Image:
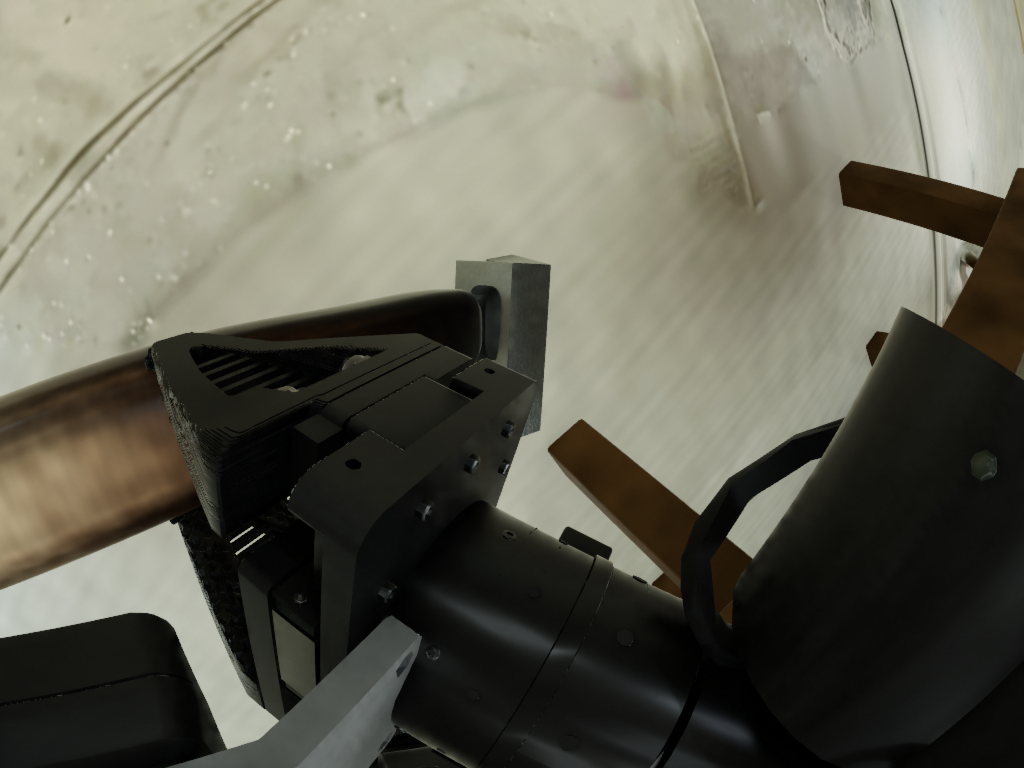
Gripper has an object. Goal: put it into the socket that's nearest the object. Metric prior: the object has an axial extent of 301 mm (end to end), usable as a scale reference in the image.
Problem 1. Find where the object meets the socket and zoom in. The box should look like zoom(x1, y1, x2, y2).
zoom(360, 230, 540, 410)
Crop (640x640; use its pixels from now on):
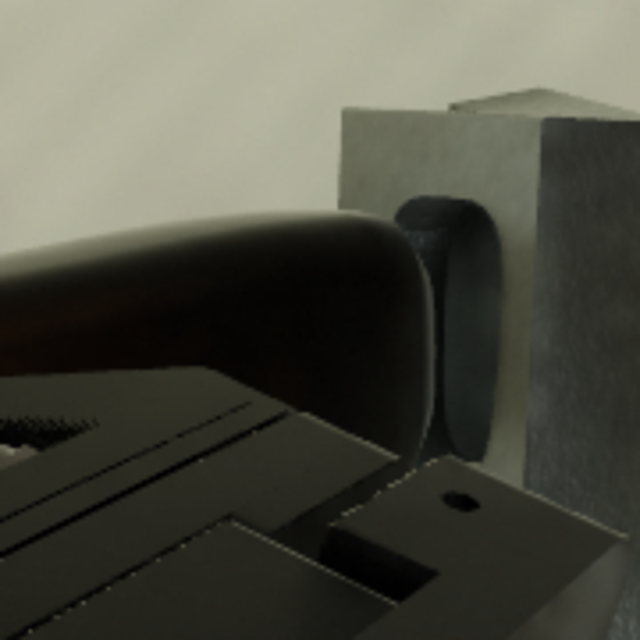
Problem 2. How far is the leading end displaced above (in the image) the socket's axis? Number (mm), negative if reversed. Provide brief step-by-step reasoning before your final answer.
Leading end at [395, 341], socket at [437, 339]
Gap along the axis ≈ 10.5 mm
Pushed straight in, it lands at [448, 337]
Its miss has a component of 0.9 px up in the image
Scale that way ≈ 6.86 px/mm
Offset = 0.9 / 6.86 = 0.1 mm
=> 0.1
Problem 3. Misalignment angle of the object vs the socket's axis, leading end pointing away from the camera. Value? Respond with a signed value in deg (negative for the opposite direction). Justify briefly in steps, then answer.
Leading end at [395, 341]
20 mm back along its center line: [303, 370]
If it were straight, that would be at [287, 351]
The difference has a component of 12.2 px closer to the camera
At about 4.87 px/mm, that's 12.2 / 4.87 = 2.5 mm
Its rear end leans asin(2.5 / 20) = 7° that way, so its leading end points farther from the camera
=> 7
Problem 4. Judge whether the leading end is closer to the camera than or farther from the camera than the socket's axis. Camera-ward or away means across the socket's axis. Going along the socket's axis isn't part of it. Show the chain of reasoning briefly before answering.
Leading end at [395, 341], socket at [437, 339]
Gap along the axis ≈ 10.5 mm
Pushed straight in, it lands at [448, 337]
Its miss has a component of 10.8 px closer to the camera
Scale that way ≈ 4.87 px/mm
Offset = 10.8 / 4.87 = 2.2 mm
=> Closer
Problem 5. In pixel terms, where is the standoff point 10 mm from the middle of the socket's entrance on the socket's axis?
[387, 343]
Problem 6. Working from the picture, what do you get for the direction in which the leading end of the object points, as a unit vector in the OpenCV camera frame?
[0.55, -0.28, 0.79]
